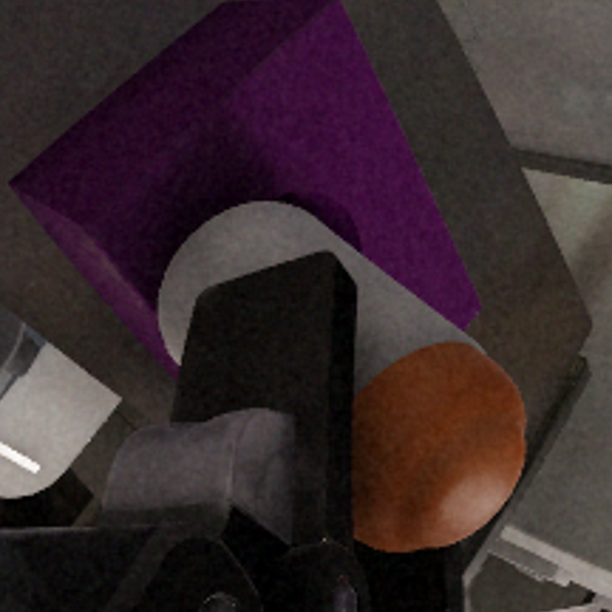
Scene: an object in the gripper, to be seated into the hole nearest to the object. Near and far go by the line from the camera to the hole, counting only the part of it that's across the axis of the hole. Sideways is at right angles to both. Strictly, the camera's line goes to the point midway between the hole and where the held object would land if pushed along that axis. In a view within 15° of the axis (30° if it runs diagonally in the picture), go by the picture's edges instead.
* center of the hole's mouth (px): [296, 280]
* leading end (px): [244, 288]
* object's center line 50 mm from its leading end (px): [429, 454]
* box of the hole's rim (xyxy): [220, 190, 361, 366]
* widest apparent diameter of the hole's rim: 182 px
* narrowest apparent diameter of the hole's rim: 133 px
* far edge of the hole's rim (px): [352, 305]
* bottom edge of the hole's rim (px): [261, 364]
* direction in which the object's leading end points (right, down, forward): [-0.55, -0.26, 0.80]
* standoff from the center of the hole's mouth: 3.8 mm
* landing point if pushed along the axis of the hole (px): [232, 282]
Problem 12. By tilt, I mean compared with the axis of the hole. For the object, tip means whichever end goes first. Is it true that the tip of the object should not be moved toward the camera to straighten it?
No
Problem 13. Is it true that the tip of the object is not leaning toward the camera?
Yes
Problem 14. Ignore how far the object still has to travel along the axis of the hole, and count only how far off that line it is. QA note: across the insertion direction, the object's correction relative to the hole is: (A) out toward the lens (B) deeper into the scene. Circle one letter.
B
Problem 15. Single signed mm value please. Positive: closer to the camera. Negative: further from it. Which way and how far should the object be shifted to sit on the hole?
-14.5
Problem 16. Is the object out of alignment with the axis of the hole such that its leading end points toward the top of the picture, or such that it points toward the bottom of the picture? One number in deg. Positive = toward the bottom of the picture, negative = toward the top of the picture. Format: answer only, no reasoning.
-12
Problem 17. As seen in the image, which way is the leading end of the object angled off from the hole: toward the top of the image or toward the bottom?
top
